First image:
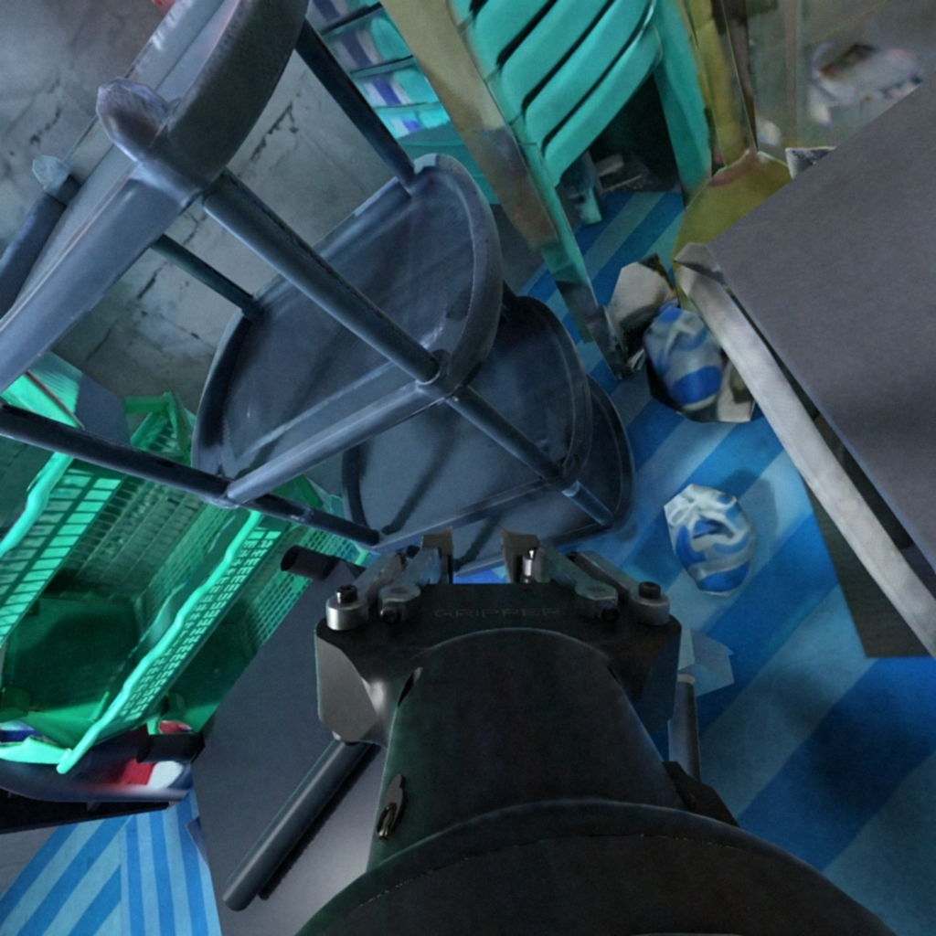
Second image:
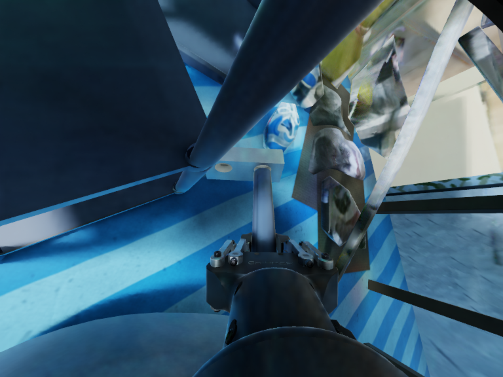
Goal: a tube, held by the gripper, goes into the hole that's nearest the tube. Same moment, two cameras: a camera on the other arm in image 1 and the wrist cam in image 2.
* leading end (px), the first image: (680, 688)
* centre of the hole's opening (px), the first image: (680, 681)
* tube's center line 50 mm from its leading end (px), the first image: (683, 734)
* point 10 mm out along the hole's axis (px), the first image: (681, 689)
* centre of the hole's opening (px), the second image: (262, 169)
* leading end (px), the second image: (262, 172)
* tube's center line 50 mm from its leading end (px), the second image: (262, 191)
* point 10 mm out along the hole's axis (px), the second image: (262, 173)
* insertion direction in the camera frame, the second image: [0.03, -0.77, 0.63]
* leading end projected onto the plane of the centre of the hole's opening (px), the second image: (262, 169)
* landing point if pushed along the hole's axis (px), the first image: (679, 681)
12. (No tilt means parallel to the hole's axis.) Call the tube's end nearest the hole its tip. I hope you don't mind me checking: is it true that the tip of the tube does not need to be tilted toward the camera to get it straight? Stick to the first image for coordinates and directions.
No
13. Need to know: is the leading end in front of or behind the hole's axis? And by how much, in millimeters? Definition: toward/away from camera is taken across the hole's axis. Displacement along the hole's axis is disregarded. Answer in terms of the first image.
0 mm
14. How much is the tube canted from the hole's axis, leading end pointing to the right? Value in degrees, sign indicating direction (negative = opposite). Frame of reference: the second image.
0
